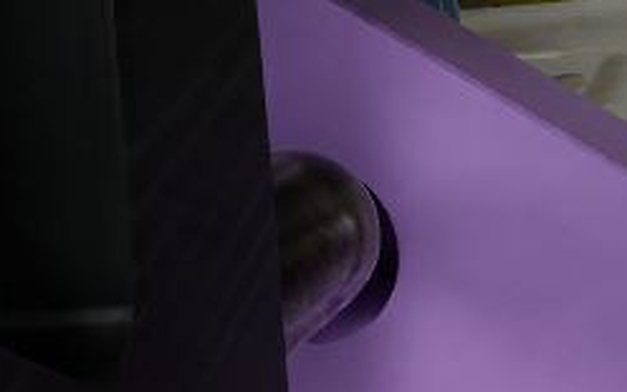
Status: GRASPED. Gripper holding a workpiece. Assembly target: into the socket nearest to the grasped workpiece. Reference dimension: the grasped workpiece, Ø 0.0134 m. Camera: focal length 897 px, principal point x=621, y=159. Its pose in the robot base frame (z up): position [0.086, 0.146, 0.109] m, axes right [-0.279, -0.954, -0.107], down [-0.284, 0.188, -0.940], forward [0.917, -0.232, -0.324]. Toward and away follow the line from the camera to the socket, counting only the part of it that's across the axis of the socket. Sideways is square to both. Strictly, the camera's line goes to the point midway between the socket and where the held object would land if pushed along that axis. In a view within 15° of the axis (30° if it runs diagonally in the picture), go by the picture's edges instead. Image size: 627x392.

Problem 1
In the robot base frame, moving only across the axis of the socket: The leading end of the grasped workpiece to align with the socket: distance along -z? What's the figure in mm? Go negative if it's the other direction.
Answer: +4.3
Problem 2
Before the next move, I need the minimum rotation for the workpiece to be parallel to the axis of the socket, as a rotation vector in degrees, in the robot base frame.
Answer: [3, 6, 1]
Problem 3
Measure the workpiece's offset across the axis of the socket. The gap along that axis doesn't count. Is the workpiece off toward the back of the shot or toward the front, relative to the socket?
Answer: Toward the front
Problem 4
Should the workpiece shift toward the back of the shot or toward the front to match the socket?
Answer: Toward the back
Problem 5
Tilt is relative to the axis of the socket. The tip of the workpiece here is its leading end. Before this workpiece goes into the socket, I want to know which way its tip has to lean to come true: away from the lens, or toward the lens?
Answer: Away from the lens
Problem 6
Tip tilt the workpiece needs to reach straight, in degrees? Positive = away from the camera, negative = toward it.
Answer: +3°
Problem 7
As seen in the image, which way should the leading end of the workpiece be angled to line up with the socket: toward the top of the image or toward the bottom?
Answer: bottom
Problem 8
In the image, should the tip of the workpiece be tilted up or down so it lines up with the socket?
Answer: down
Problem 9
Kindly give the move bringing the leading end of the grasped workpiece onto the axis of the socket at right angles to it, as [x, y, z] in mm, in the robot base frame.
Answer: [1.3, 5.7, -4.3]
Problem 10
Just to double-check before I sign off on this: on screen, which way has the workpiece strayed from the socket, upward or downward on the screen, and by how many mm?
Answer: Upward, 2.4 mm
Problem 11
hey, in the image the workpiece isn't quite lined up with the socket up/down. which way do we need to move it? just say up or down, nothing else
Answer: down
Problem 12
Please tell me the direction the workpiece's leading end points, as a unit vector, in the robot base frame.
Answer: [0.91, -0.41, -0.11]
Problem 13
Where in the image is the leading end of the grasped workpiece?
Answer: x=315, y=220
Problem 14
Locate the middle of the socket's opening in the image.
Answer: x=309, y=253
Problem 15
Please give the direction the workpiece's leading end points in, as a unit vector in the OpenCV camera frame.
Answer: [0.14, -0.23, 0.96]
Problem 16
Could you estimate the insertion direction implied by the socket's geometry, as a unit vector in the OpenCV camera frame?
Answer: [0.14, -0.11, 0.98]
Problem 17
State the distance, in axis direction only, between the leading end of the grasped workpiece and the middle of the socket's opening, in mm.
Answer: 9.3
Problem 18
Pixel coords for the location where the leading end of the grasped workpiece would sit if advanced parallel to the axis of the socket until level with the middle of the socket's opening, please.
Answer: x=363, y=202
